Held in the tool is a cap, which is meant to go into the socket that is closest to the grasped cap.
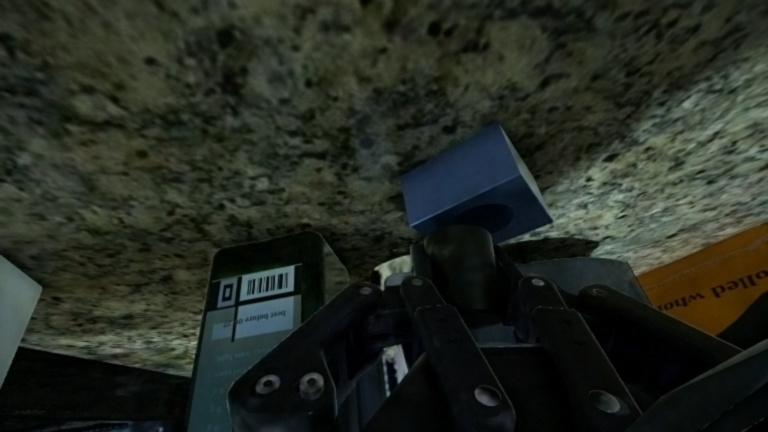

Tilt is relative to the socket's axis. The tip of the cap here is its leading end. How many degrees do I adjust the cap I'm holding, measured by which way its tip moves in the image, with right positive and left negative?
-8°
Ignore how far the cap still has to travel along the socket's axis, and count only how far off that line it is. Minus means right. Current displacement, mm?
12.8 mm
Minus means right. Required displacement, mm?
-12.8 mm
